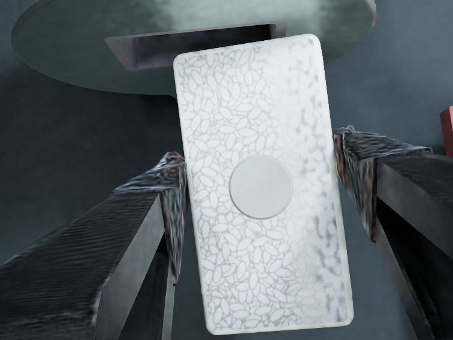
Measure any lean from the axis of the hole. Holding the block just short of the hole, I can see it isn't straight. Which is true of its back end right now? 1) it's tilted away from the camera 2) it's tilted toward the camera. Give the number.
1
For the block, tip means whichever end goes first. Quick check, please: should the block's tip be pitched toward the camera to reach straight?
No
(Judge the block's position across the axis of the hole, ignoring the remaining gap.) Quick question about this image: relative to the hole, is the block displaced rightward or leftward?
It's displaced rightward.
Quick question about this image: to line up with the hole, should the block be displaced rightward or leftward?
It should be displaced leftward.
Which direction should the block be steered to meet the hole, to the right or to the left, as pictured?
It should be steered to the left.
